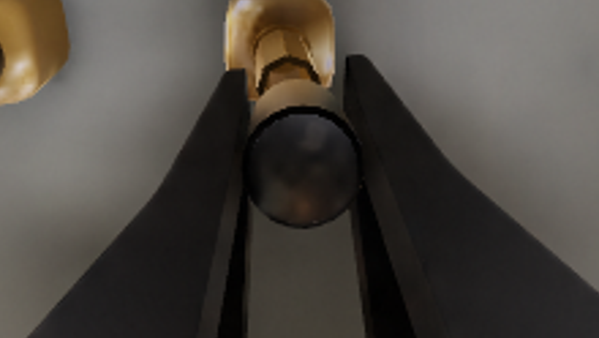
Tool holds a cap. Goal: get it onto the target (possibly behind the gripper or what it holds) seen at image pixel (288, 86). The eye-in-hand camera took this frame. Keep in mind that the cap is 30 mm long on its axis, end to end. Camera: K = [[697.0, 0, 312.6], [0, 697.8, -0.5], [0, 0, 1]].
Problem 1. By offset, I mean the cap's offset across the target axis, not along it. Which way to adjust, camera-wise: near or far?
Near.

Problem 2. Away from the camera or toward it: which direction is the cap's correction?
Toward the camera.

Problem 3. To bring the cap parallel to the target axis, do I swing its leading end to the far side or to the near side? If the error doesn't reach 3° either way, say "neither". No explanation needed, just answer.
Near side

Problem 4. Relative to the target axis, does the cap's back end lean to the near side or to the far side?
Near side

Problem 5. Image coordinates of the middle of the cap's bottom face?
(297, 125)

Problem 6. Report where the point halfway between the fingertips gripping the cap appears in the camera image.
(295, 90)

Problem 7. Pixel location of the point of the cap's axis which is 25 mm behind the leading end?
(302, 160)

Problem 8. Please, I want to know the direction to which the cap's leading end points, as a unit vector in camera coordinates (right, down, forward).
[-0.05, -0.01, 1.00]

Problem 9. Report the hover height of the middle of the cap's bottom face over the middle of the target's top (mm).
11.2 mm

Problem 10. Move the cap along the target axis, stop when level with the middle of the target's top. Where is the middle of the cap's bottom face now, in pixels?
(293, 105)
